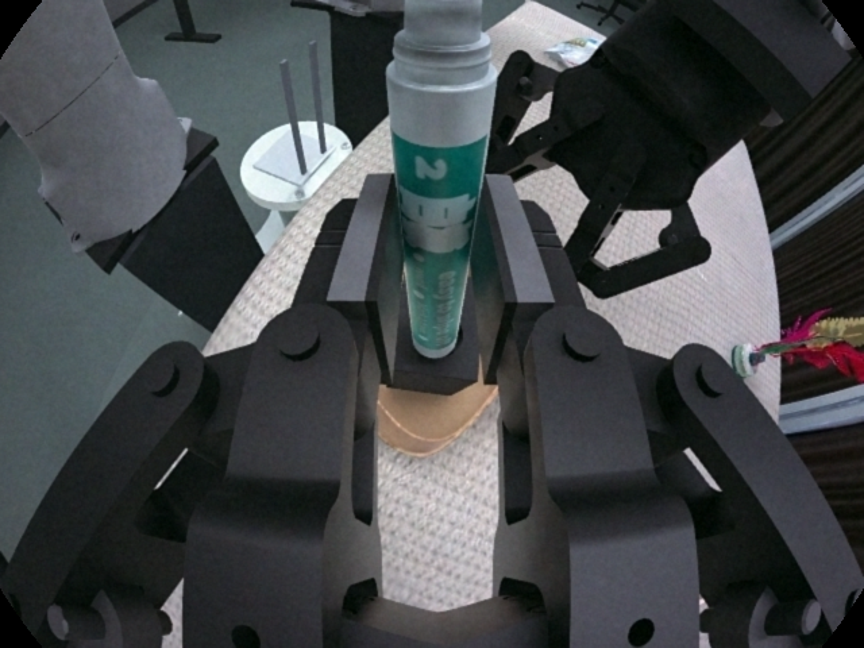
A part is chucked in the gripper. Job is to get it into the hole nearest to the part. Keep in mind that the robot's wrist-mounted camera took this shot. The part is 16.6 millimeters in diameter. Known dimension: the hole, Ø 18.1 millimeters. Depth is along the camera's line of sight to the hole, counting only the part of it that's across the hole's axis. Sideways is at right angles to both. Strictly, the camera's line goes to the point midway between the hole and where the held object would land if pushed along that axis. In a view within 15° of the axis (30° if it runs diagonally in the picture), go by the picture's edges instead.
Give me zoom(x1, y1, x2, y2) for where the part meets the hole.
zoom(360, 240, 520, 400)
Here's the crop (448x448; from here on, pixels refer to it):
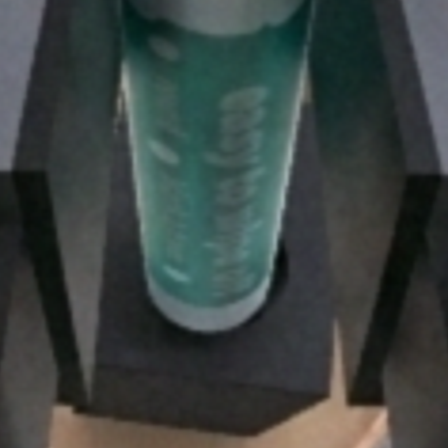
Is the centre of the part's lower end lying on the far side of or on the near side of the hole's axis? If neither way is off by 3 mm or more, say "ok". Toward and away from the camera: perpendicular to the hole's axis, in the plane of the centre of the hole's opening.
near side
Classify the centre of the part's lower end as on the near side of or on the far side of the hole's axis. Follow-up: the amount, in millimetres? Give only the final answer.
4.3 mm to the near side
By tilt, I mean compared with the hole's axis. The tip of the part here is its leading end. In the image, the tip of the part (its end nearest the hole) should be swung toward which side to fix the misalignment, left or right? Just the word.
left
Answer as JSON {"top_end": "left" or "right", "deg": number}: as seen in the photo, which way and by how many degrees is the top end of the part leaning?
{"top_end": "left", "deg": 10}
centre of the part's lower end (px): (208, 274)
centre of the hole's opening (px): (226, 264)
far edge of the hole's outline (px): (257, 213)
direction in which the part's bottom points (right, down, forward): [0.00, 0.41, 0.91]
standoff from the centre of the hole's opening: 4.9 mm
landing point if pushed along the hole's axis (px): (202, 283)
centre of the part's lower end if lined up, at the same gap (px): (232, 254)
